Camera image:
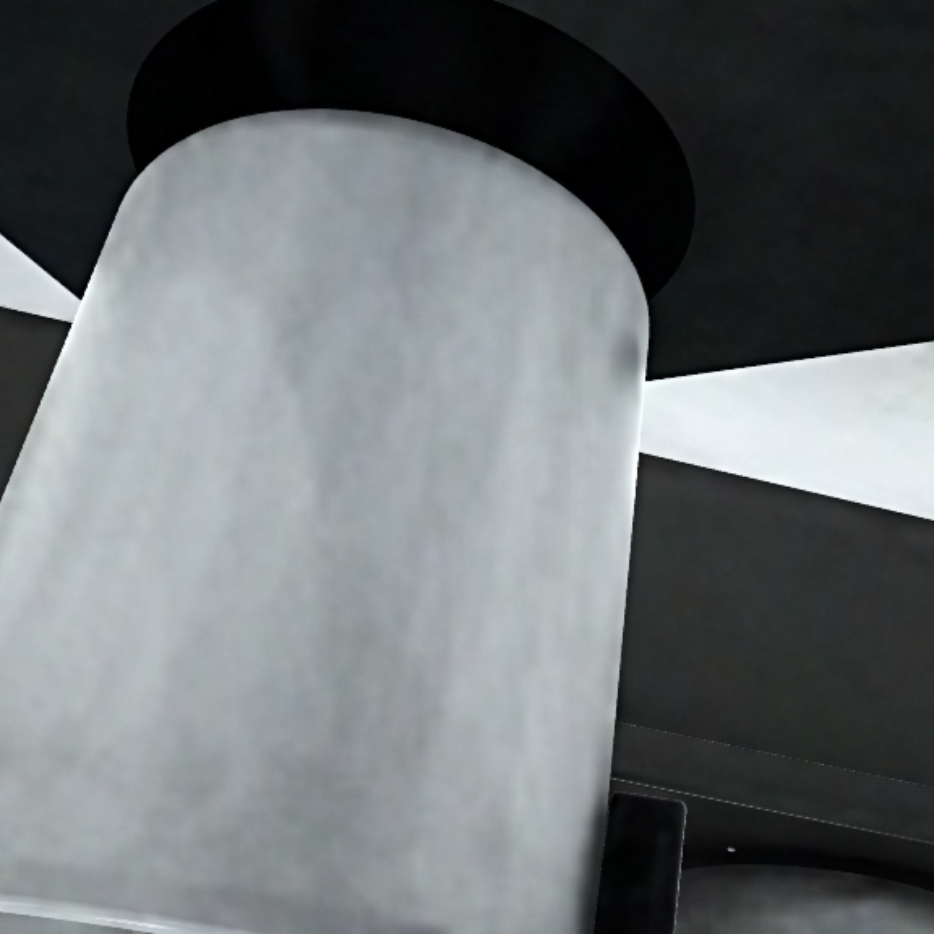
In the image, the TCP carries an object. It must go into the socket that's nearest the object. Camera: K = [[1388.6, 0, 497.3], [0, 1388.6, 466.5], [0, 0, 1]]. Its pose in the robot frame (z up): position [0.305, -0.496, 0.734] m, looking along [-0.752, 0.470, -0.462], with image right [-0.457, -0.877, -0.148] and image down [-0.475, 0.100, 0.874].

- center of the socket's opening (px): (409, 197)
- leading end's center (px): (389, 271)
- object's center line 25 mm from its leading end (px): (347, 452)
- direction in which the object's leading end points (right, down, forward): [0.16, -0.88, 0.45]
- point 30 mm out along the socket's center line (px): (361, 408)

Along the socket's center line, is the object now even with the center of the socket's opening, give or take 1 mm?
no
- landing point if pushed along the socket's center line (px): (403, 211)
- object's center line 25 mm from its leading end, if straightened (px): (349, 451)

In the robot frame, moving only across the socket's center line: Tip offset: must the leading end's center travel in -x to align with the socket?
no

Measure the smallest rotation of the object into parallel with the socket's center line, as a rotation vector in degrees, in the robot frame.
[1, 0, 0]

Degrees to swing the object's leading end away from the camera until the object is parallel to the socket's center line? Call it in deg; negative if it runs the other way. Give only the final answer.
1

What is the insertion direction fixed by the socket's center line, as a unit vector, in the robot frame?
[0.00, 0.00, -1.00]

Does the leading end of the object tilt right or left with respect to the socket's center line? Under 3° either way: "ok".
ok

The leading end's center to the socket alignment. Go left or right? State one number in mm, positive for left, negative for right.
-0.3

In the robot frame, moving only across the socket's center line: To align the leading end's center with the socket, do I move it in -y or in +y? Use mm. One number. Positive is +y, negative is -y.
-2.2

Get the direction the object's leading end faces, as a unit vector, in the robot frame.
[0.01, -0.02, -1.00]

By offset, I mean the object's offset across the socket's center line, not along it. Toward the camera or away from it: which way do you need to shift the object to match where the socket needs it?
Toward

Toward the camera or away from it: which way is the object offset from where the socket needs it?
Away
